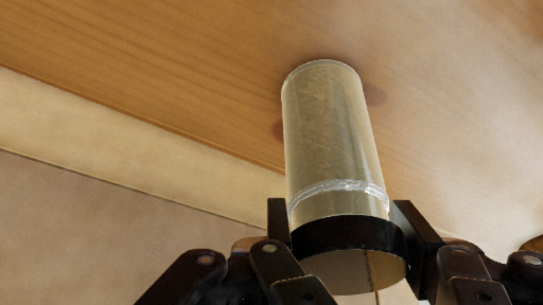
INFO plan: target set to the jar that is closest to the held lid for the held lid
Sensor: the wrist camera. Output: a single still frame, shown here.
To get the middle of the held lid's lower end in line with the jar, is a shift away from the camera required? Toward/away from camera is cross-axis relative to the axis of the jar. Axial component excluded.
yes
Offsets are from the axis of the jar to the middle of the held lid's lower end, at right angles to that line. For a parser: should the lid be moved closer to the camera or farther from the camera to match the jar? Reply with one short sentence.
It should be moved farther from the camera.
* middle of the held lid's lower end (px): (343, 243)
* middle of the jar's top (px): (341, 237)
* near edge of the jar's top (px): (338, 213)
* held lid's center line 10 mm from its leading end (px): (346, 268)
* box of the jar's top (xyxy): [293, 213, 391, 258]
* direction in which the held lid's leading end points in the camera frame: [0.00, -0.79, 0.62]
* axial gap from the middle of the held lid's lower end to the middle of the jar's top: 7.9 mm
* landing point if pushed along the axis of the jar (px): (340, 225)
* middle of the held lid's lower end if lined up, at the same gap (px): (344, 255)
